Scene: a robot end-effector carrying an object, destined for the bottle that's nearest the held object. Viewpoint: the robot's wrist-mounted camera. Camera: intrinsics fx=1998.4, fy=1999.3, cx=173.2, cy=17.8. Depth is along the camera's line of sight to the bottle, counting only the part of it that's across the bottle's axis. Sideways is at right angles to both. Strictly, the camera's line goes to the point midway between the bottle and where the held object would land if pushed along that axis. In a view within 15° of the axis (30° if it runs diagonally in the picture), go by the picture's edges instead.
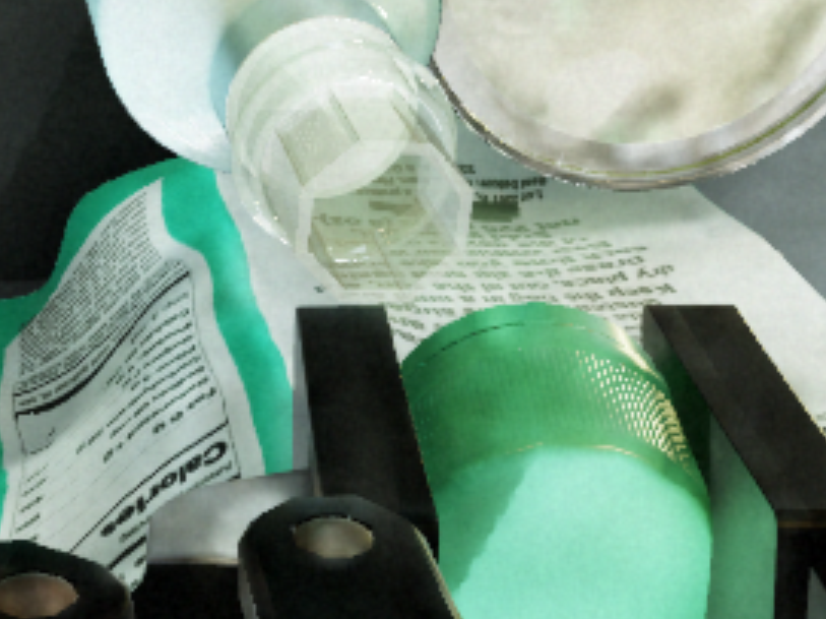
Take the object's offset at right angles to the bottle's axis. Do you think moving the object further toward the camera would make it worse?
Yes
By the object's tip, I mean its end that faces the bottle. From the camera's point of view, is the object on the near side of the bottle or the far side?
The near side.
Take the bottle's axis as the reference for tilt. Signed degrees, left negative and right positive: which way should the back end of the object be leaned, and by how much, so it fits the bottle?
+8°
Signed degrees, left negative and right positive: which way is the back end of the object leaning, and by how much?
-8°
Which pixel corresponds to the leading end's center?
(522, 430)
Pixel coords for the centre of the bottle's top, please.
(384, 223)
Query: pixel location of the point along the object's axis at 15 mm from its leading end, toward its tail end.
(552, 541)
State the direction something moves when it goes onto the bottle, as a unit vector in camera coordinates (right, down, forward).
[-0.13, -0.33, 0.93]
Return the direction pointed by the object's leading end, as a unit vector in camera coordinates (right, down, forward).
[0.01, -0.37, 0.93]
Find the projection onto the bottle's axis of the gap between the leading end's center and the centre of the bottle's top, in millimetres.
50.0 mm
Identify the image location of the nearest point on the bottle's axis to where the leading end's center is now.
(523, 480)
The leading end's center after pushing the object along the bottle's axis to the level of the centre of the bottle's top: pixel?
(382, 182)
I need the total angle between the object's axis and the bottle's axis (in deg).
9°
